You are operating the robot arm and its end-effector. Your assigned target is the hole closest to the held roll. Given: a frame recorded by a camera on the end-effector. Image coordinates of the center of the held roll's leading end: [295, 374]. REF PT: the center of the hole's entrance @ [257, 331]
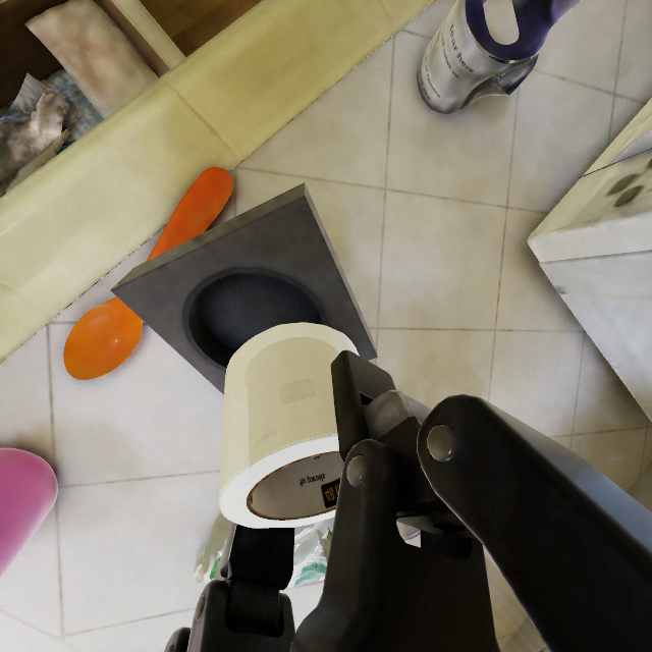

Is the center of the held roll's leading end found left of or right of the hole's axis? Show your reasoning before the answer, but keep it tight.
Leading end at [295, 374], hole at [257, 331]
Gap along the axis ≈ 16.6 mm
Pushed straight in, it lands at [296, 349]
Its miss has a component of 40.0 px right
Scale that way ≈ 2.15 px/mm
Offset = 40.0 / 2.15 = 18.6 mm
=> Right
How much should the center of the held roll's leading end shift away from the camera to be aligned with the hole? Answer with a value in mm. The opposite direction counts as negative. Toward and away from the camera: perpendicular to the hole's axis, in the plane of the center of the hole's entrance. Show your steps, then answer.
Leading end at [295, 374], hole at [257, 331]
Gap along the axis ≈ 16.6 mm
Pushed straight in, it lands at [296, 349]
Its miss has a component of 13.3 px away from the camera
Scale that way ≈ 1.6 px/mm
Offset = 13.3 / 1.6 = 8.3 mm
=> -8.3
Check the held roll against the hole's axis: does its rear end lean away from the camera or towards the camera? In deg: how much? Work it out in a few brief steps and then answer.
Leading end at [295, 374]
30 mm back along its center line: [307, 436]
If it were straight, that would be at [293, 438]
The difference has a component of 1.6 px towards the camera
At about 1.57 px/mm, that's 1.6 / 1.57 = 1.0 mm
Its rear end leans asin(1.0 / 30) = 2° that way, so its leading end points away from the camera
=> Towards, 2°
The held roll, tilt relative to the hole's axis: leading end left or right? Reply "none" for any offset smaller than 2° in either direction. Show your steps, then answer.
Leading end at [295, 374]
30 mm back along its center line: [307, 436]
If it were straight, that would be at [293, 438]
The difference has a component of 14.3 px right
At about 2.8 px/mm, that's 14.3 / 2.8 = 5.1 mm
Its rear end leans asin(5.1 / 30) = 10° that way, so its leading end points left
=> Left
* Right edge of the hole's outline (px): [322, 338]
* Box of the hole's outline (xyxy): [188, 273, 323, 375]
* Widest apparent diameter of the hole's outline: 135 px
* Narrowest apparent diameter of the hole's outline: 101 px
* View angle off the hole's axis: 40°
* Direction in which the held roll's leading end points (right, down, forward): [-0.23, -0.60, 0.76]
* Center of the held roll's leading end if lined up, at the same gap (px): [252, 357]
